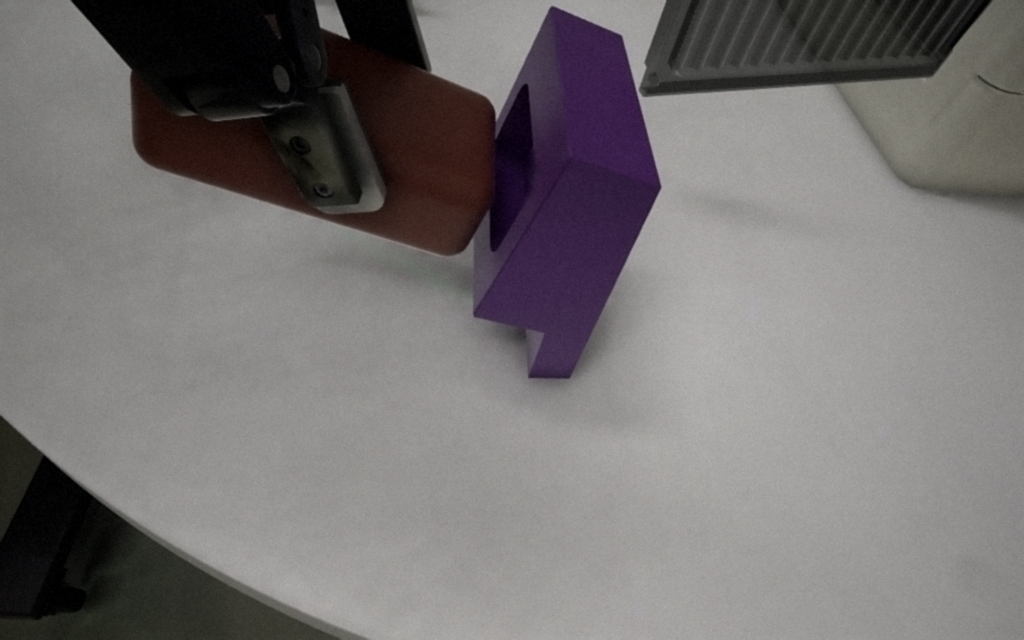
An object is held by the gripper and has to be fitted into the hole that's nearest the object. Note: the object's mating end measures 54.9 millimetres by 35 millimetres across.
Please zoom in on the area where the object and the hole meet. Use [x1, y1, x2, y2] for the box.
[290, 0, 710, 420]
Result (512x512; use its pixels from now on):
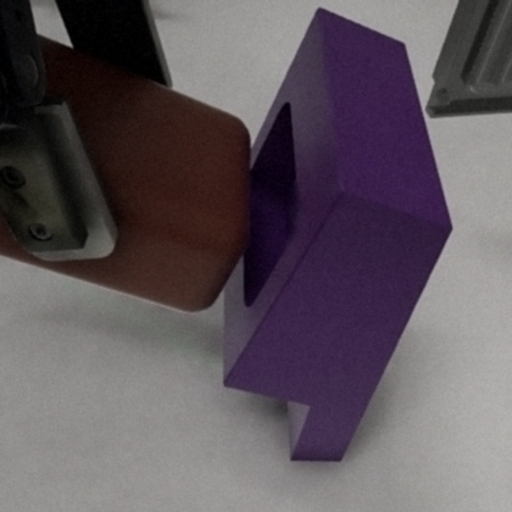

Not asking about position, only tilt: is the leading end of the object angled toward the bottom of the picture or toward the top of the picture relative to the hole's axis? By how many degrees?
down, 3°

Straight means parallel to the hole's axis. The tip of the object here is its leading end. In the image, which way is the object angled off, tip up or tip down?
Tip down

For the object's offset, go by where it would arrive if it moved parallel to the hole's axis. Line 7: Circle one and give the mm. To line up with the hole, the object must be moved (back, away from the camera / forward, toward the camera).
Forward, toward the camera, 4.0 mm

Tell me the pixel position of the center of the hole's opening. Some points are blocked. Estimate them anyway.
(267,202)

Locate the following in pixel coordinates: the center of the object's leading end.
(234,221)

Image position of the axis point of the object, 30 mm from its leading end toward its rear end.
(130,183)

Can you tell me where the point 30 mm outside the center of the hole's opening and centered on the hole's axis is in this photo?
(161,169)

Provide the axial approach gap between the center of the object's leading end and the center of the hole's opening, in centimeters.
0.66 cm

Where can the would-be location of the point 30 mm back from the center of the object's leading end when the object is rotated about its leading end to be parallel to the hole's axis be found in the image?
(128,188)

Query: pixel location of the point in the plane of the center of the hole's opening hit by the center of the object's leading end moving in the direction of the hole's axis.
(255,227)

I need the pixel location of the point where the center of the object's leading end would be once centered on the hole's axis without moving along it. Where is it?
(244,195)
